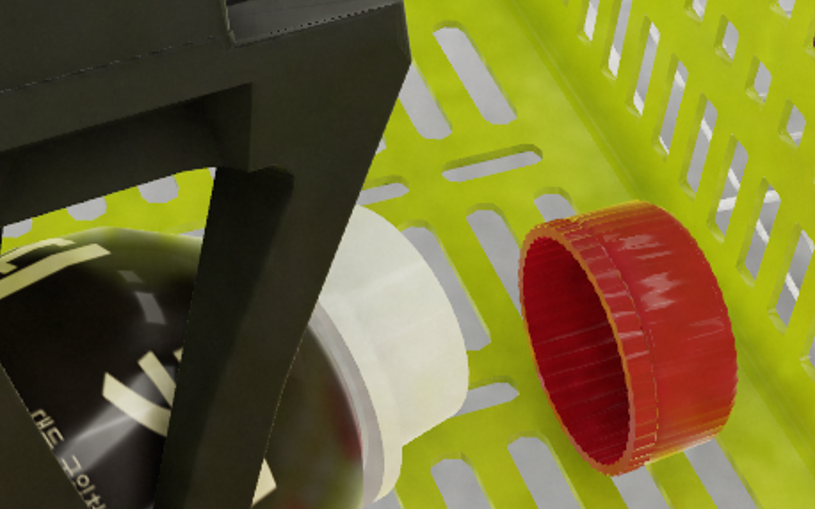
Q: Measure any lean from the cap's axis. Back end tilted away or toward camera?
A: toward
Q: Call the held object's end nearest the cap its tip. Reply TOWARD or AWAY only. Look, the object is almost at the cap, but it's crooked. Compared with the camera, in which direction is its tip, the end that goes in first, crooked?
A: AWAY
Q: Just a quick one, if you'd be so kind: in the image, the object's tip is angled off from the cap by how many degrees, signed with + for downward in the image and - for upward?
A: -11.6°
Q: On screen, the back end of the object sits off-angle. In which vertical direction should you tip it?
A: Up
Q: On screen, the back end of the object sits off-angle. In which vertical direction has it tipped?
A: Down
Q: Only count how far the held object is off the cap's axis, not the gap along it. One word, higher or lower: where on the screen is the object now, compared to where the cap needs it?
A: higher
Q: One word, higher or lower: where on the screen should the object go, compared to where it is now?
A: lower
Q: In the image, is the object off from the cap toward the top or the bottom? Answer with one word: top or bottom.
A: top
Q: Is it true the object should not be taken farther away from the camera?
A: No
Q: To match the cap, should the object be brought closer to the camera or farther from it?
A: Farther
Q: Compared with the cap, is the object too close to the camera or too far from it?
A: Too close
